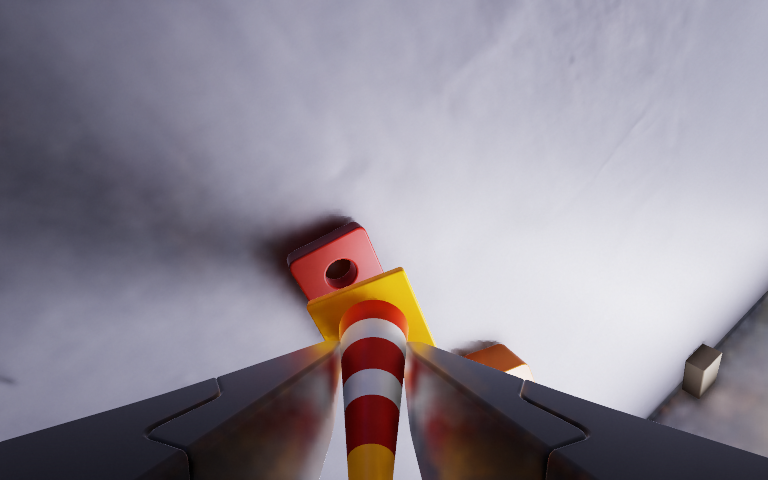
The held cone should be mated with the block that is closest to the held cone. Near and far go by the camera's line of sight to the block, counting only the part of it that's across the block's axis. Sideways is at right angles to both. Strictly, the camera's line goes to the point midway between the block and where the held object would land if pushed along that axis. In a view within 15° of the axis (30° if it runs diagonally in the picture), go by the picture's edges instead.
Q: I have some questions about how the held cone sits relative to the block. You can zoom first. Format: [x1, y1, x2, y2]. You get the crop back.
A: [200, 10, 670, 480]
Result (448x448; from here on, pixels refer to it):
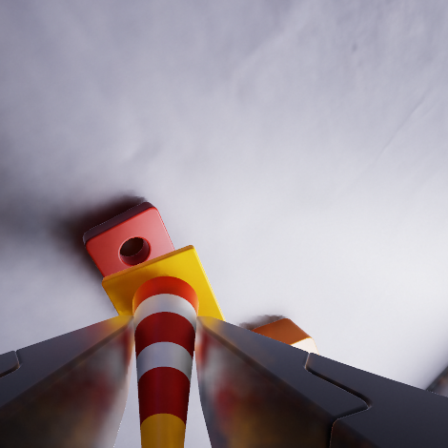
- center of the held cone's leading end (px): (165, 299)
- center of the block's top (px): (146, 273)
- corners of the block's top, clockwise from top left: (81, 244), (155, 204), (196, 296), (139, 333)
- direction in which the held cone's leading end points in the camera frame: [-0.02, -0.32, 0.95]
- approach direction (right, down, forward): [-0.40, -0.32, 0.86]
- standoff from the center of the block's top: 16 mm
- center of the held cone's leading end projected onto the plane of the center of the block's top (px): (148, 273)
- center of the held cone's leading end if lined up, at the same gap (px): (163, 300)

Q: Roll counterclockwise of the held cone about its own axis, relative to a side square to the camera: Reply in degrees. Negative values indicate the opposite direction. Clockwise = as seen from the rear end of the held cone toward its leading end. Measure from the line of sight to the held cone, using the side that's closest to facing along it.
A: 24

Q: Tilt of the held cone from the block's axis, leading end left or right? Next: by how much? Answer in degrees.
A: right, 19°

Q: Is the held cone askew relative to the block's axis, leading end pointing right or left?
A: right

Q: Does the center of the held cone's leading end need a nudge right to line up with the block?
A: no

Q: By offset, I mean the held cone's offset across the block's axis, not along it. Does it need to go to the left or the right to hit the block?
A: left

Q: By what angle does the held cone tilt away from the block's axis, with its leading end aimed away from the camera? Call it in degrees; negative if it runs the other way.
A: 12

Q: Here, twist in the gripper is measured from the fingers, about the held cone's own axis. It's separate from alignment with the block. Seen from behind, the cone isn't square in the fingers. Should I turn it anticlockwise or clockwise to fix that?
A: clockwise

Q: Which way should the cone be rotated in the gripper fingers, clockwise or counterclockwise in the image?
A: Clockwise
